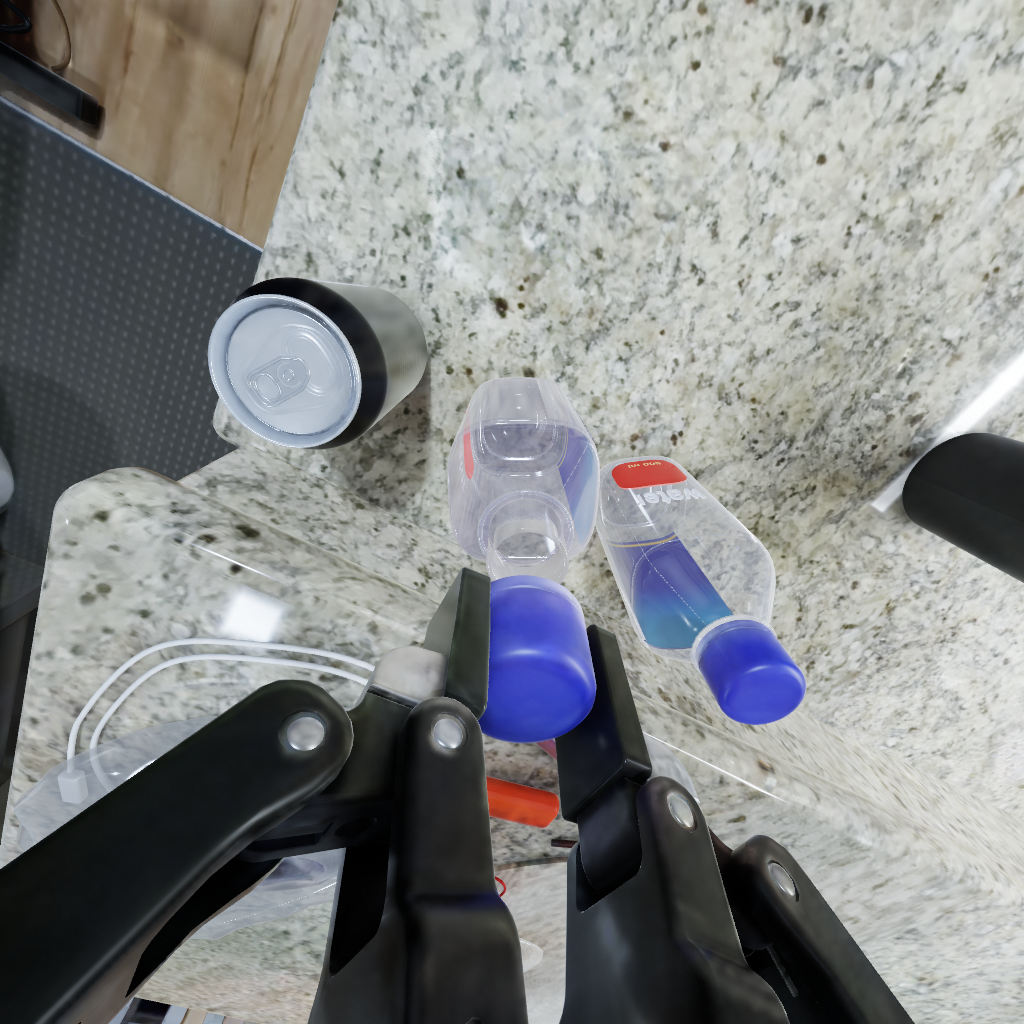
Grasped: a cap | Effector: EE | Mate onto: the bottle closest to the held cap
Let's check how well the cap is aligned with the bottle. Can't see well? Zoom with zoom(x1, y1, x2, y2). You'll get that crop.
zoom(370, 470, 630, 730)
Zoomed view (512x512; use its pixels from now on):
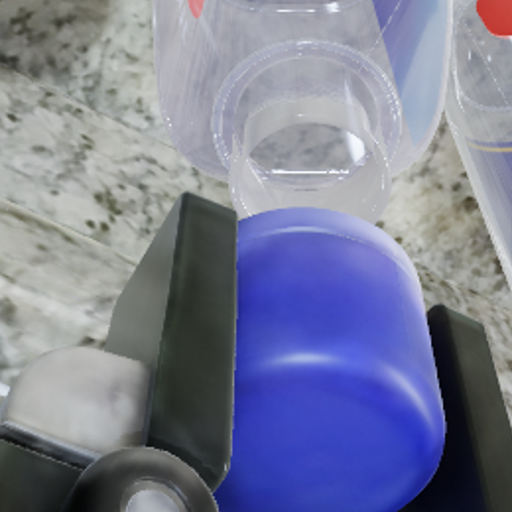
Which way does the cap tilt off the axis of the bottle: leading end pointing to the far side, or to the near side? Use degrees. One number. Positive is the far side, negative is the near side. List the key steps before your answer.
If it were straight, the cap would be seen about 39° from end-on
It's seen about 43° from end-on
Its rear end leans 43 - 39 = 4° to the far side, so its leading end points to the near side
So: -4
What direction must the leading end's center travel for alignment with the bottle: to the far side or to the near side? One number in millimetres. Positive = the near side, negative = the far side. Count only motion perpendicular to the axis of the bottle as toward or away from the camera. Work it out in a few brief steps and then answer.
Leading end at [300, 302], bottle at [310, 184]
Gap along the axis ≈ 27.3 mm
Pushed straight on, it lands at [296, 188]
Its miss has a component of 2.8 px to the far side
Scale that way ≈ 5.53 px/mm
Offset = 2.8 / 5.53 = 0.5 mm
So: 0.5
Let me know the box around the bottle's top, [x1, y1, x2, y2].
[229, 112, 392, 251]
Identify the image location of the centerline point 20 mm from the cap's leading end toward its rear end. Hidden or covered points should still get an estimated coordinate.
[304, 433]
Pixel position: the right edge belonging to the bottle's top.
[392, 180]
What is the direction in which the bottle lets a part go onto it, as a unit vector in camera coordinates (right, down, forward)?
[0.00, -0.42, 0.91]
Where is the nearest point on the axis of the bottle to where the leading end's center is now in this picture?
[317, 298]
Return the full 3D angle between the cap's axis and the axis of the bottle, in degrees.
4°
